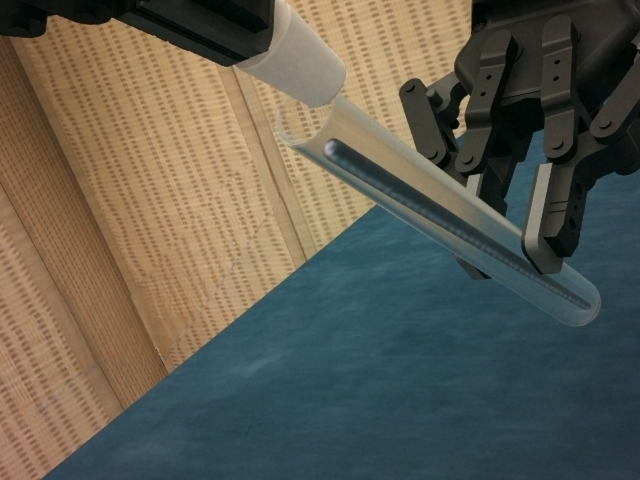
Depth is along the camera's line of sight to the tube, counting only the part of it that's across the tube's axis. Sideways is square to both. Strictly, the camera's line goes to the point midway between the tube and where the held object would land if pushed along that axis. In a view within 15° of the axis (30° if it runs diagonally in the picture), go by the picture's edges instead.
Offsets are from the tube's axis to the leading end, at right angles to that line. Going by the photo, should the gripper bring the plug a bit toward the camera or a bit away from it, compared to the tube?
A bit away from the camera, 7.0 mm.

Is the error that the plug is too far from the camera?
No

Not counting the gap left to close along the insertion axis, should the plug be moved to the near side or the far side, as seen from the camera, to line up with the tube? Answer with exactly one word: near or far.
far

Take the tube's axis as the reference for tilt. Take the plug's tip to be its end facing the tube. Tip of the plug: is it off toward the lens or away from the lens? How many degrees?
Toward the lens, 9°

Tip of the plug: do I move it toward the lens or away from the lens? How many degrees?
Away from the lens, 9°

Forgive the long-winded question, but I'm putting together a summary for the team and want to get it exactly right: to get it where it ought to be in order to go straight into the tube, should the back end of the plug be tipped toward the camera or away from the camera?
Toward

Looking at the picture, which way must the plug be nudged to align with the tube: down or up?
Down
